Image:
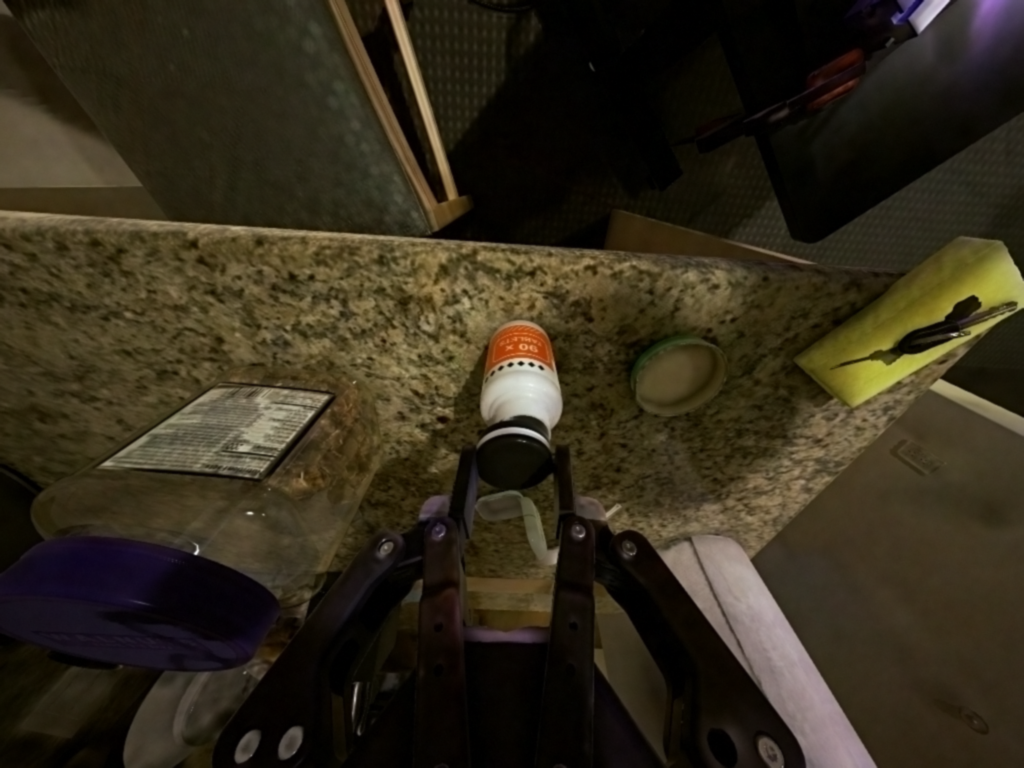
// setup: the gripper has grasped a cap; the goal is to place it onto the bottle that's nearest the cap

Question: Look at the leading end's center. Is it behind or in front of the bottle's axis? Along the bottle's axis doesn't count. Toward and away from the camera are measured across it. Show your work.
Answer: Leading end at x=513, y=447, bottle at x=521, y=435
Gap along the axis ≈ 3.3 mm
Pushed straight on, it lands at x=513, y=442
Its miss has a component of 6.9 px away from the viewer
Scale that way ≈ 1.31 px/mm
Offset = 6.9 / 1.31 = 5.3 mm
Answer: Behind
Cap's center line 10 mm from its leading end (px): x=513, y=461
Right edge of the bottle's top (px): x=551, y=435
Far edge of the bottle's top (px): x=521, y=455
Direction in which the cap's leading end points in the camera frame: [0.00, -0.58, 0.82]
